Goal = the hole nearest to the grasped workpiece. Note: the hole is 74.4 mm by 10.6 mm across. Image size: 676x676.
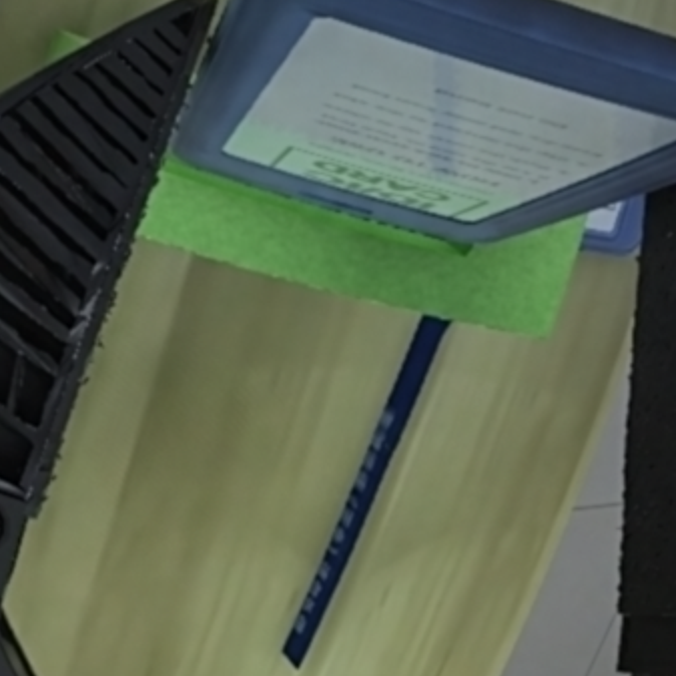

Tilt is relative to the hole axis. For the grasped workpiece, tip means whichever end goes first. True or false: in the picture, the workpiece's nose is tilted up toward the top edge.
False

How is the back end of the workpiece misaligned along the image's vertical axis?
Tilted up

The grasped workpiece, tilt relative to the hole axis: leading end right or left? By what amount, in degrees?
5° left

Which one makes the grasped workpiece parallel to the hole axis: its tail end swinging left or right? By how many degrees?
5° left

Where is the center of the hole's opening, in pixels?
[313, 191]

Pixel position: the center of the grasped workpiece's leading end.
[328, 196]

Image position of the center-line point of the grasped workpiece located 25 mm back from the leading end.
[361, 176]

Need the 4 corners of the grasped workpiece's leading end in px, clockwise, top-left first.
[190, 141], [466, 221], [462, 244], [183, 164]

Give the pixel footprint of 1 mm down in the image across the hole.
4.6

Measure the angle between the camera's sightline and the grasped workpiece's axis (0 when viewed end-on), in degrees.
16

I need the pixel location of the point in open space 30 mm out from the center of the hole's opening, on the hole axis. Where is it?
[337, 220]

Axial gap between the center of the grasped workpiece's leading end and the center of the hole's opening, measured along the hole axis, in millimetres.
Unclear when looking along the axis: about 0 to 9 mm. A side view would settle it.

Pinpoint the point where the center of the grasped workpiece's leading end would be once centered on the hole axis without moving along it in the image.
[316, 195]

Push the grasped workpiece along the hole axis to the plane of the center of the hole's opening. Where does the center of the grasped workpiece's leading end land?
[325, 193]

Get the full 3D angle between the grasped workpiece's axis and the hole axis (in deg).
20
